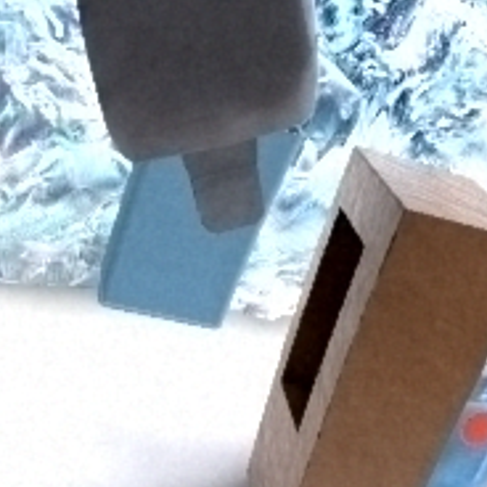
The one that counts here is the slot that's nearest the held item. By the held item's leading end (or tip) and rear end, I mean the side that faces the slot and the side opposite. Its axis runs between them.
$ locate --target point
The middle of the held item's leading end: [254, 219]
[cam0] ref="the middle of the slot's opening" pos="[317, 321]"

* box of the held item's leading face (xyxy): [214, 110, 306, 332]
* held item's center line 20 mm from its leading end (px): [194, 203]
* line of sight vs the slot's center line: 71°
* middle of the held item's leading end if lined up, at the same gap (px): [242, 310]
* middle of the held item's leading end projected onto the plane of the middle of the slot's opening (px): [325, 233]

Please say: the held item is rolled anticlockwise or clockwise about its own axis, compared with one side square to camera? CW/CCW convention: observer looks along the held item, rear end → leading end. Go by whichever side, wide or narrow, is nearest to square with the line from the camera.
clockwise

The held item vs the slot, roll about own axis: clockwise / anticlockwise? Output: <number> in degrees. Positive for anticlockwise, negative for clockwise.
-1

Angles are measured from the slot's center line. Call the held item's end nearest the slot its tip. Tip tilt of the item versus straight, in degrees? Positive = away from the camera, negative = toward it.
+2°

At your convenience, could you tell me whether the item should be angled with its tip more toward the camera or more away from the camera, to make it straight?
Toward

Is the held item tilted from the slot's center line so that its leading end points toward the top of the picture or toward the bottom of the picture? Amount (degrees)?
down, 5°

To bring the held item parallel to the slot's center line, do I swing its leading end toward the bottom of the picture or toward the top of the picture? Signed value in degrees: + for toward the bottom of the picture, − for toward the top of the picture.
-5

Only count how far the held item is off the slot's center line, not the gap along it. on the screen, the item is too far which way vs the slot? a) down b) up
b

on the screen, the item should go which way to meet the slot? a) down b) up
a
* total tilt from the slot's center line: 6°
